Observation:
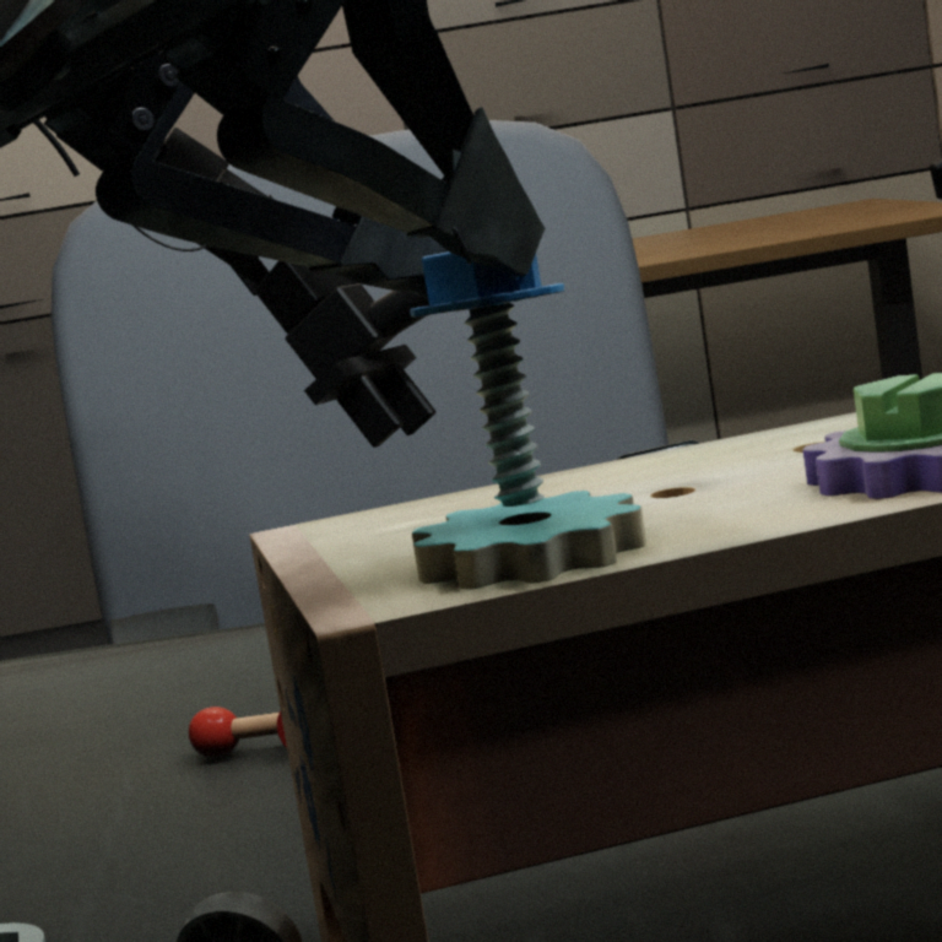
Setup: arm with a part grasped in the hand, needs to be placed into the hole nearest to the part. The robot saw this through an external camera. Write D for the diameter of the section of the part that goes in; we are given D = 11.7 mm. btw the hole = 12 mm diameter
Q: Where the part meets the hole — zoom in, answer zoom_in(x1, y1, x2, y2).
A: zoom_in(430, 340, 660, 570)
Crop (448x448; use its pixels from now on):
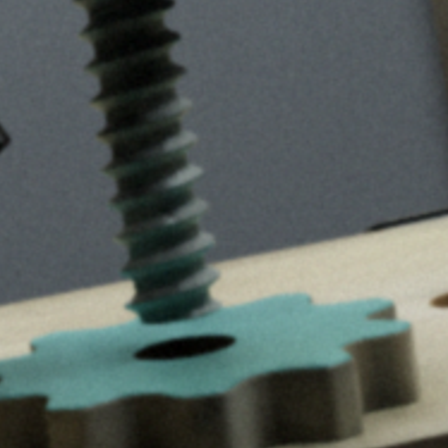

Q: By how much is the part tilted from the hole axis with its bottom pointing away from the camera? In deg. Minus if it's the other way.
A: -4

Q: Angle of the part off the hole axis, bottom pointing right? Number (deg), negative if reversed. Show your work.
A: Bottom at x=178, y=317
30 mm back along its center line: x=136, y=64
If it were straight, that would be at x=138, y=66
The difference has a component of 2.5 px left
At about 8.67 px/mm, that's 2.5 / 8.67 = 0.3 mm
Its upper end leans asin(0.3 / 30) = 1° that way, so its bottom points right
So: +1

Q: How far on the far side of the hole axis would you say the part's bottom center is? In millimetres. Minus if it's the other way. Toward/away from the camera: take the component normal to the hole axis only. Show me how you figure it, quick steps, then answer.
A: Bottom at x=178, y=317, hole at x=184, y=347
Gap along the axis ≈ 3.3 mm
Pushed straight in, it lands at x=183, y=344
Its miss has a component of 3.0 px away from the camera
Scale that way ≈ 1.71 px/mm
Offset = 3.0 / 1.71 = 1.8 mm
So: +1.8

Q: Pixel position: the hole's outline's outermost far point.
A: x=183, y=337

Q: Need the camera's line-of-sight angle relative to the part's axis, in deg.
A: 83°
